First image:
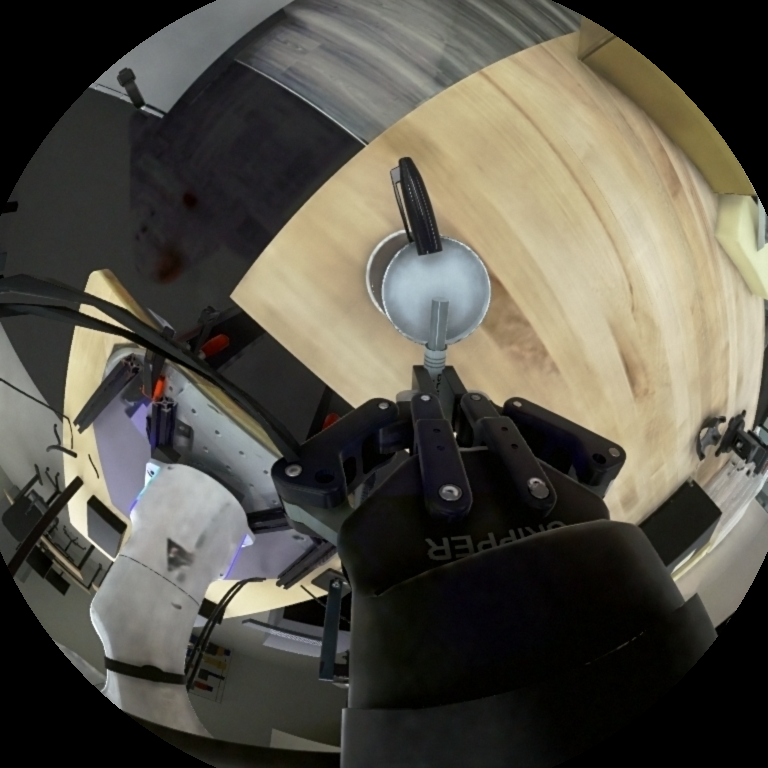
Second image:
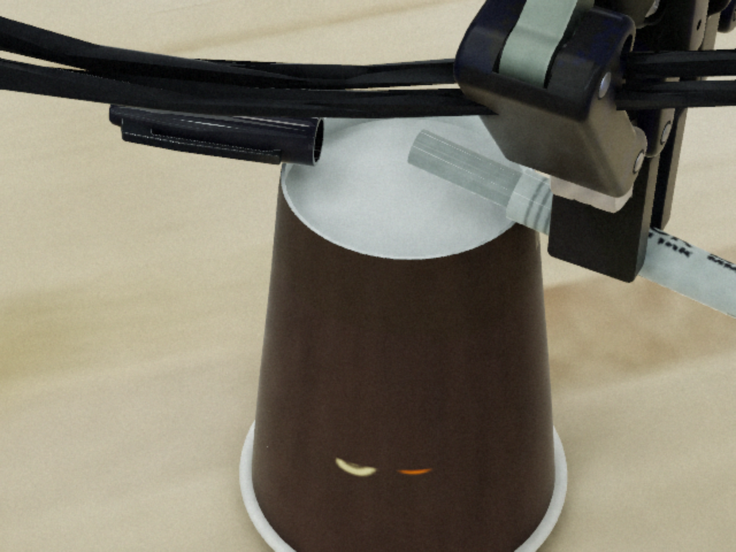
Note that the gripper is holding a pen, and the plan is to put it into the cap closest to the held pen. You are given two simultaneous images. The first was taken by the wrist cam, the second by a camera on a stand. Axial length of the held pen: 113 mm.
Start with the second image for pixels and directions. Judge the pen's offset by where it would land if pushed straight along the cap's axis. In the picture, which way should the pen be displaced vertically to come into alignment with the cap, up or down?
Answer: Down
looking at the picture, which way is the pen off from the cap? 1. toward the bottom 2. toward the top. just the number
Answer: 2
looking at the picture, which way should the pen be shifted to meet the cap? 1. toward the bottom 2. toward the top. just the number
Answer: 1
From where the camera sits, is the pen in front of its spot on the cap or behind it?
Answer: in front
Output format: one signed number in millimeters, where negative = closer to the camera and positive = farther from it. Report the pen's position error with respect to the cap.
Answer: -3
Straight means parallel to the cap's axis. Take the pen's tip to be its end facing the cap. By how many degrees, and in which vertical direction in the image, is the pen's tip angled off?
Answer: 15.5° up
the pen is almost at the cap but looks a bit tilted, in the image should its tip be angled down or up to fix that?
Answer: its tip should be angled down.
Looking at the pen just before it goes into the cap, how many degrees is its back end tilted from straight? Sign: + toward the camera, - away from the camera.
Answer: +6.6°
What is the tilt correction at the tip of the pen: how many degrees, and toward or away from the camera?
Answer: 6.6° toward the camera
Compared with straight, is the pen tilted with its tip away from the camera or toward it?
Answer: It's tilted with its tip away from the camera.
